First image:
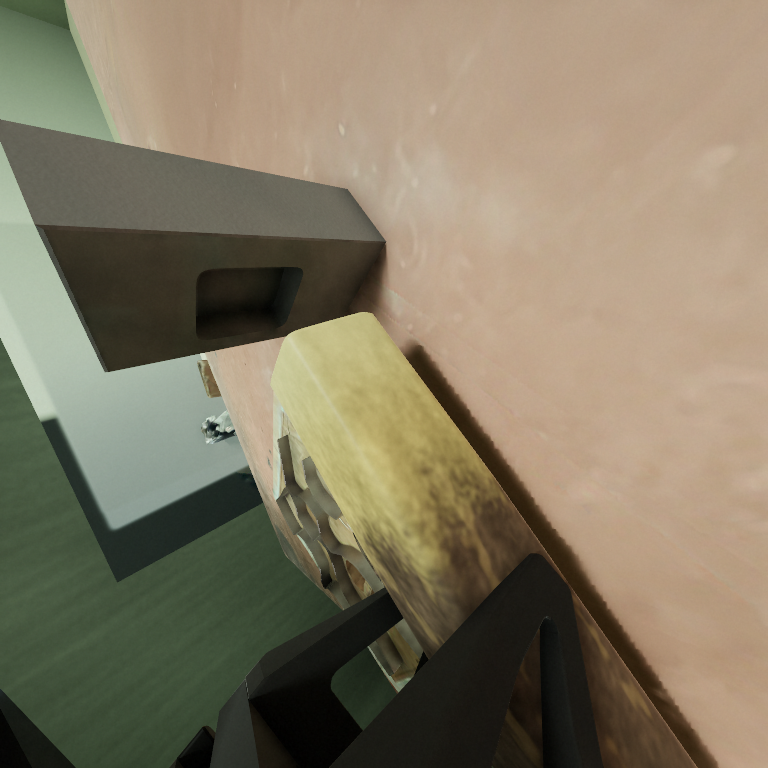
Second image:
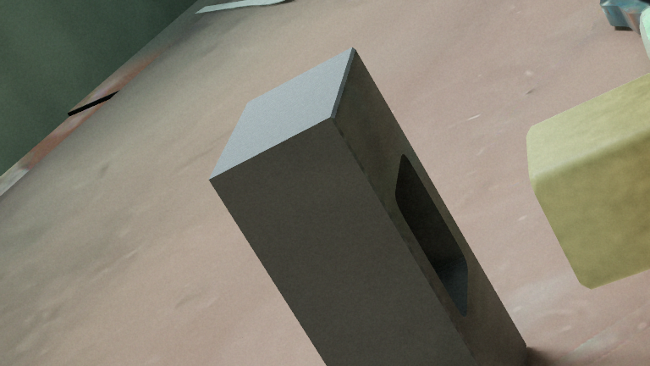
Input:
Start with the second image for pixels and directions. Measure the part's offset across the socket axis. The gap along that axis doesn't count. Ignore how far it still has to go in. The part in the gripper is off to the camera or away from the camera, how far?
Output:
Away from the camera, 12.0 mm.
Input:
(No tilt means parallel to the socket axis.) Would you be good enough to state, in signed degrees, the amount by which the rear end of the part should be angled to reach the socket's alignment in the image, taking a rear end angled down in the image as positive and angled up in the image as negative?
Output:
-3°
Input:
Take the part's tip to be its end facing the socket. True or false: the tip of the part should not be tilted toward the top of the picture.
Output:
True
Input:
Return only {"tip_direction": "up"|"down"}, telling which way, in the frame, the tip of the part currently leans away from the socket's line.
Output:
{"tip_direction": "up"}
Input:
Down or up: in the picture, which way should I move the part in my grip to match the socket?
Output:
up
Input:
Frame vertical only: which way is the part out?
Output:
Toward the bottom
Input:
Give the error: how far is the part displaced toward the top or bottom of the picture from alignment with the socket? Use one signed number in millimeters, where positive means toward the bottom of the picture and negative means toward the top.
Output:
+7.9 mm
